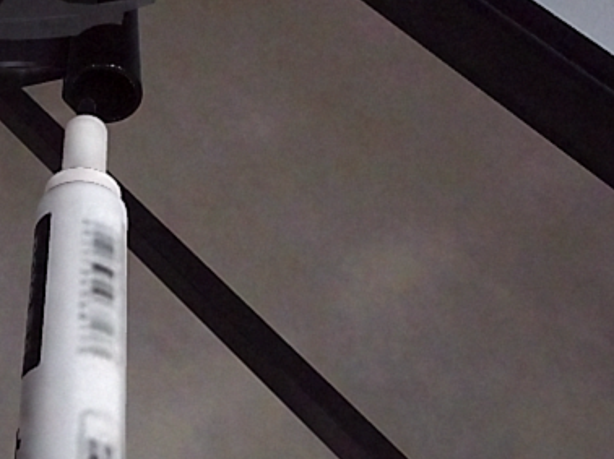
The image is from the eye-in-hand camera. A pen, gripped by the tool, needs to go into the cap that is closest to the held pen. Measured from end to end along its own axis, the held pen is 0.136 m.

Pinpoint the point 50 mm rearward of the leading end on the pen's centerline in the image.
[76, 329]
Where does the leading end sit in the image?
[87, 100]
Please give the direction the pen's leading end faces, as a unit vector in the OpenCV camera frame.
[-0.01, -0.85, 0.52]
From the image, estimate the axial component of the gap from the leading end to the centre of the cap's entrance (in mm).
2 mm
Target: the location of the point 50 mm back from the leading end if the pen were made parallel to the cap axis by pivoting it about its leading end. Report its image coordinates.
[76, 333]
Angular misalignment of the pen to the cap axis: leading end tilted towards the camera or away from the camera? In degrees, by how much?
Away, 1°
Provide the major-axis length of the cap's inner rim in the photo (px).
64 px
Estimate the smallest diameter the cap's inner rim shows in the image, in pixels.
49 px
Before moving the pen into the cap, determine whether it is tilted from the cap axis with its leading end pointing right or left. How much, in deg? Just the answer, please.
0°
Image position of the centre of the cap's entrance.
[103, 95]
